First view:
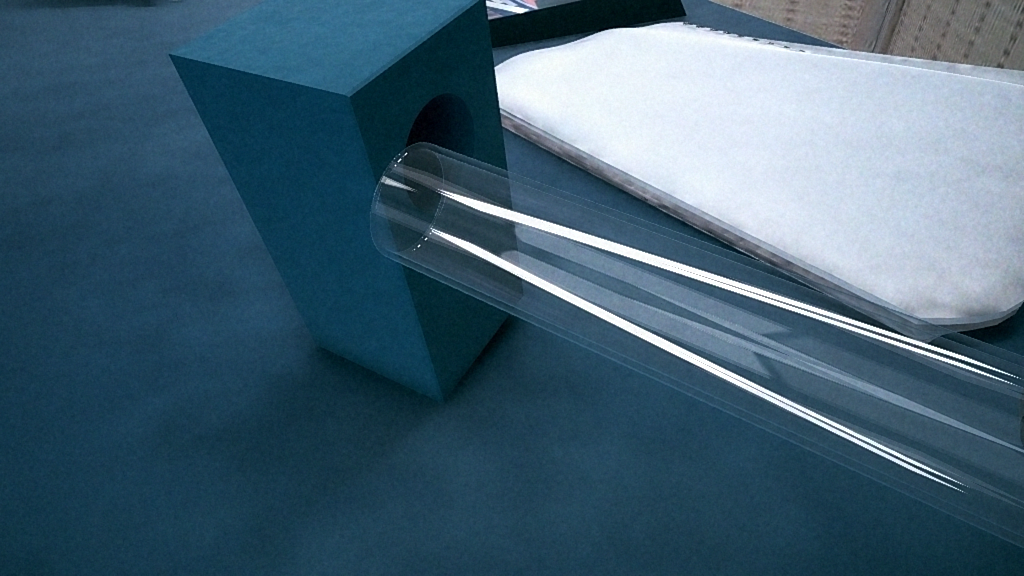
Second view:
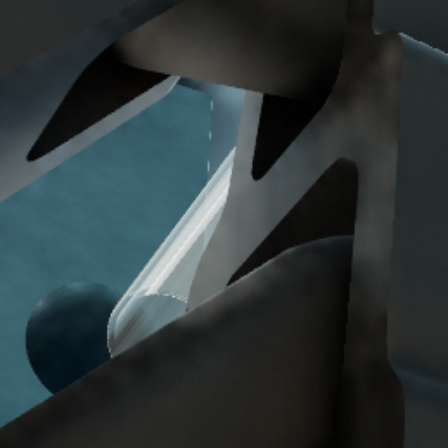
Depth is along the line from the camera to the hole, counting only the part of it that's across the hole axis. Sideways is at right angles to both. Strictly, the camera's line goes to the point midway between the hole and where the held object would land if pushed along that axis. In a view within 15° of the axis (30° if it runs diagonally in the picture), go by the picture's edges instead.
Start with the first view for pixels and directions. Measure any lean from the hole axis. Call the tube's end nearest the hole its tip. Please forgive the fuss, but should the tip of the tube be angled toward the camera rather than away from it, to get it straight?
No
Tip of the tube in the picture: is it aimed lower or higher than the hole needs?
higher
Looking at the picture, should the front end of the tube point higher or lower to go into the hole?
lower
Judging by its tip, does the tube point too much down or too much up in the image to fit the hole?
up
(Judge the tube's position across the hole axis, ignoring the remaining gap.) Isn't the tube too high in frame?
No
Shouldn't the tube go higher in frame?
Yes
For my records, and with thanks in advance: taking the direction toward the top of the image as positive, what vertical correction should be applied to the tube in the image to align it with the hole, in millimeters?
+8.8 mm
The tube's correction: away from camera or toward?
Away from the camera.
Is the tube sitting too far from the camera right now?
No
